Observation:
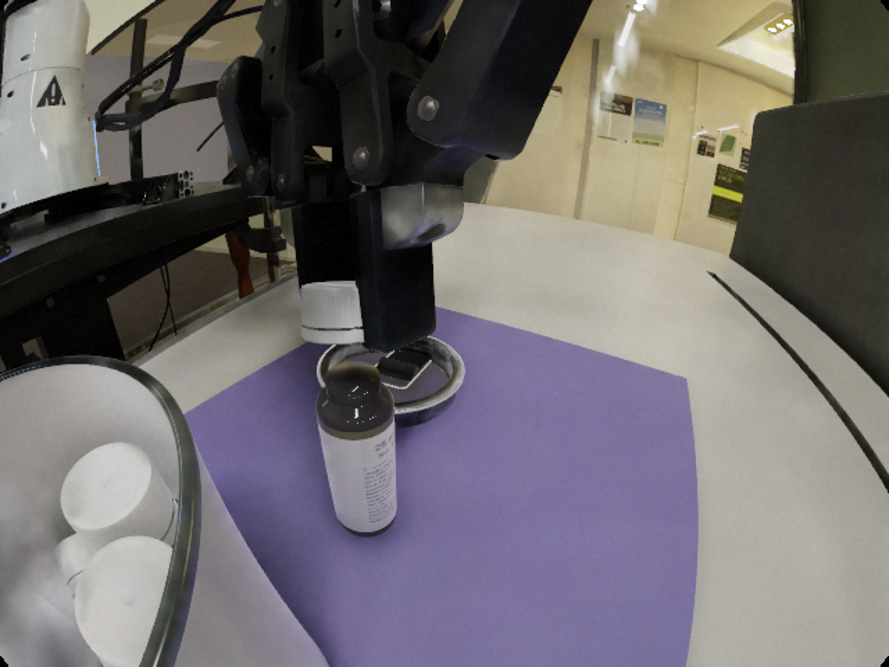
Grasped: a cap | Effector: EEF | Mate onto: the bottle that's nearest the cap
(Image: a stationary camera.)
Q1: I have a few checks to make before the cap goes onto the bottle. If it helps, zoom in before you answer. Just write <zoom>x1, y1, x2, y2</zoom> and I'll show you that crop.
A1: <zoom>230, 260, 430, 460</zoom>
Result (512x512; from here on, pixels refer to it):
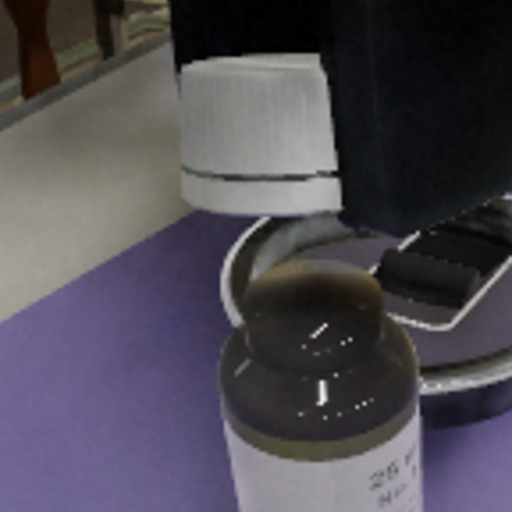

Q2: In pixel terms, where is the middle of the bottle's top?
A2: (312, 296)

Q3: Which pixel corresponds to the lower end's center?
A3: (287, 192)

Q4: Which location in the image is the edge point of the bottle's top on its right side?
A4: (382, 291)

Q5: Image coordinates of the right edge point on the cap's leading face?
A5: (391, 188)

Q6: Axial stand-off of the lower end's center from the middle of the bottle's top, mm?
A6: 15 mm

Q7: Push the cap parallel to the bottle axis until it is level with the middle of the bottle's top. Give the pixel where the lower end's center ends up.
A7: (296, 310)

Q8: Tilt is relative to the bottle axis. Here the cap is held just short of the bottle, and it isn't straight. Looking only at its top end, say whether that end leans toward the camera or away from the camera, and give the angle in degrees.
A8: Away from the camera, 16°

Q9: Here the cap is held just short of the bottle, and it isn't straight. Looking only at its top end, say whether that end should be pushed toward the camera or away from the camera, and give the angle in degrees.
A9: Toward the camera, 16°

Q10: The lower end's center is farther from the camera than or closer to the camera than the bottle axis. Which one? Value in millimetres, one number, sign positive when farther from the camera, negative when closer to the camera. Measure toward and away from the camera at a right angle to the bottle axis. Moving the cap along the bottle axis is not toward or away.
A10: -3

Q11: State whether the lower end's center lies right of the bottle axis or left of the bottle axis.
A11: left

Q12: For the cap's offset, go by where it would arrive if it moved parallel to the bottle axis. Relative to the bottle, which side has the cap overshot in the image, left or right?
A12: Left
